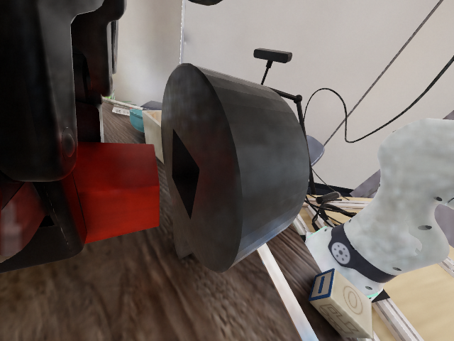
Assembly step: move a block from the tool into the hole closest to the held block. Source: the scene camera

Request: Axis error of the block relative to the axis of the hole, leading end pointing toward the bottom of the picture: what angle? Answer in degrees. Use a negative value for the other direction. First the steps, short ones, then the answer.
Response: Leading end at (157, 184)
20 mm back along its center line: (103, 189)
If it were straight, that would be at (103, 195)
The difference has a component of 5.3 px toward the top of the picture
At about 2.42 px/mm, that's 5.3 / 2.42 = 2.2 mm
Its tail end leans asin(2.2 / 20) = 6° that way, so its leading end points toward the bottom of the picture
Answer: 6

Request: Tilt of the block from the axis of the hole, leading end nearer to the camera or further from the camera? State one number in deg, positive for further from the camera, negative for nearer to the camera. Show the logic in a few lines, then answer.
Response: Leading end at (157, 184)
20 mm back along its center line: (103, 189)
If it were straight, that would be at (103, 195)
The difference has a component of 0.6 px further from the camera
At about 0.53 px/mm, that's 0.6 / 0.53 = 1.1 mm
Its tail end leans asin(1.1 / 20) = 3° that way, so its leading end points nearer to the camera
Answer: -3

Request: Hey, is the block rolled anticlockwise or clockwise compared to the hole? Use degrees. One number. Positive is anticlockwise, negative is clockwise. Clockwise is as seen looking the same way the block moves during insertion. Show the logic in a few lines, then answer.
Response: Across its leading end, its midline runs from (154, 165) to (160, 209)
Matched to the hole, that would run from (154, 166) to (160, 208)
So it's rolled about 1° clockwise
Answer: -1

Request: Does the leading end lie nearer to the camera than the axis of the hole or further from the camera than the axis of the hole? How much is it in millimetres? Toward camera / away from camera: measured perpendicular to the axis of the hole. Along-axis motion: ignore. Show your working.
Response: Leading end at (157, 184), hole at (181, 174)
Gap along the axis ≈ 11.9 mm
Pushed straight in, it lands at (181, 179)
Its miss has a component of 1.5 px further from the camera
Scale that way ≈ 0.52 px/mm
Offset = 1.5 / 0.52 = 2.9 mm
Answer: Further, 2.9 mm
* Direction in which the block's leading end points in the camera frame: [0.86, -0.06, 0.51]
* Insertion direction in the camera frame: [0.81, -0.16, 0.56]
